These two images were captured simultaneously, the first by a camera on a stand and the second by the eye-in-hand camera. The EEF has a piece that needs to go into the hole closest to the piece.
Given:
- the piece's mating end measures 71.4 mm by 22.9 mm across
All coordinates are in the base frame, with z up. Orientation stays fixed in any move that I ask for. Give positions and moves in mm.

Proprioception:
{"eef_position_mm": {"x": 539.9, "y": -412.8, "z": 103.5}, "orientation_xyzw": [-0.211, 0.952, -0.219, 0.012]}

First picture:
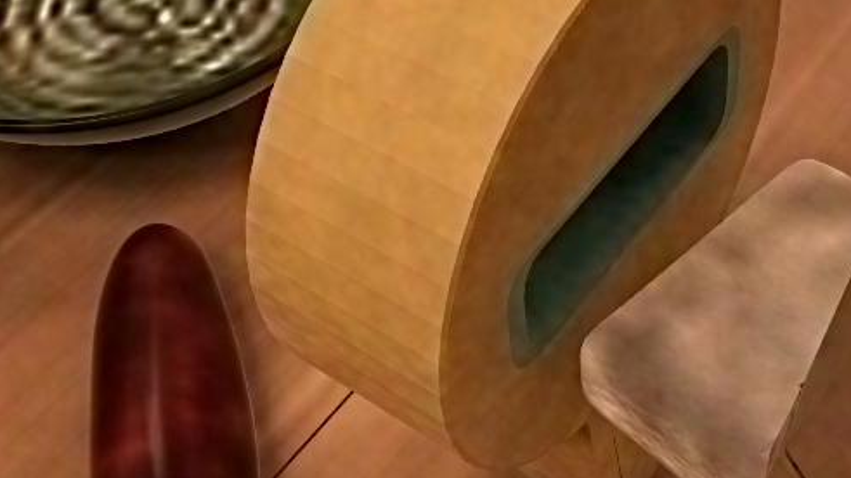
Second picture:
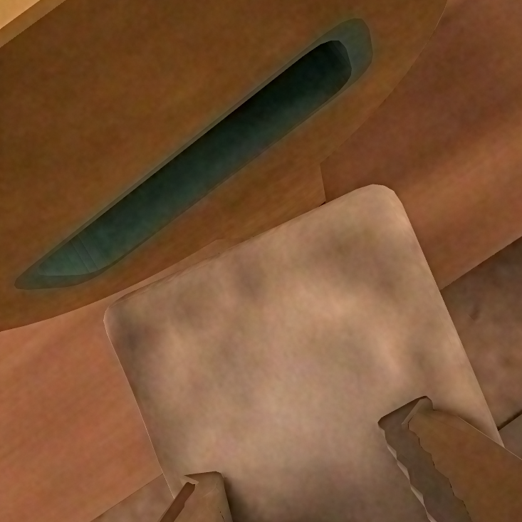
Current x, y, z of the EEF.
{"x": 539.9, "y": -412.8, "z": 103.5}

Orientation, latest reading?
[-0.211, 0.952, -0.219, 0.012]
